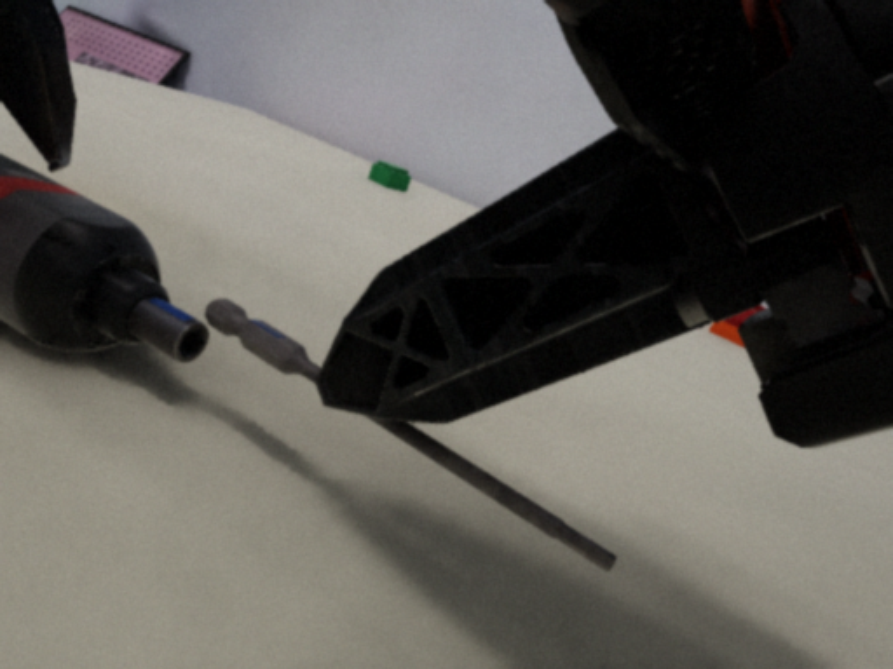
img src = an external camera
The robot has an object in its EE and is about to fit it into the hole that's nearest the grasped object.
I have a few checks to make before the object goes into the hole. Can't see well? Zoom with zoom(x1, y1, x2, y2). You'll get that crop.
zoom(150, 190, 360, 400)
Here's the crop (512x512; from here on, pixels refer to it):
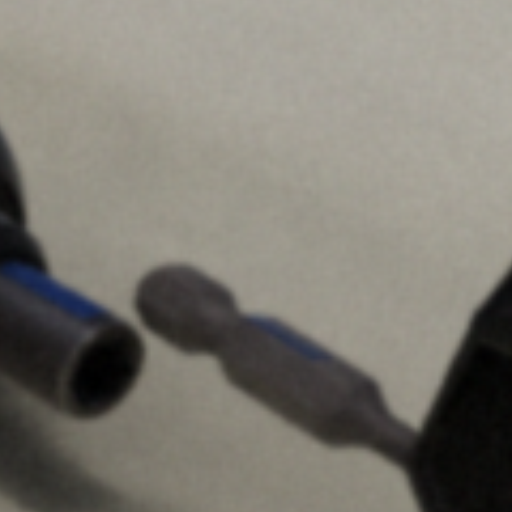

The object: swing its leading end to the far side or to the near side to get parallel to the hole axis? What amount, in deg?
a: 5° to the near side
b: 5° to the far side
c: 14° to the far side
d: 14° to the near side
a

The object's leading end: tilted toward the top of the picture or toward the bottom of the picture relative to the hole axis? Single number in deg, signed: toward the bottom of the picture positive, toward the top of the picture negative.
-3

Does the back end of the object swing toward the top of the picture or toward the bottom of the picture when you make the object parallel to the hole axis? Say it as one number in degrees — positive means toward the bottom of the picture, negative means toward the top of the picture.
-3

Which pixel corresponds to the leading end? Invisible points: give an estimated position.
[159, 290]

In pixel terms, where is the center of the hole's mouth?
[104, 372]

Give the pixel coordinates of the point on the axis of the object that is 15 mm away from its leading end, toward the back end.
[269, 360]

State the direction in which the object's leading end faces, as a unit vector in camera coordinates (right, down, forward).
[-0.80, -0.43, 0.41]

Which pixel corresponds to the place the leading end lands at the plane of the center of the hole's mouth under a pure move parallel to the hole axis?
[146, 283]
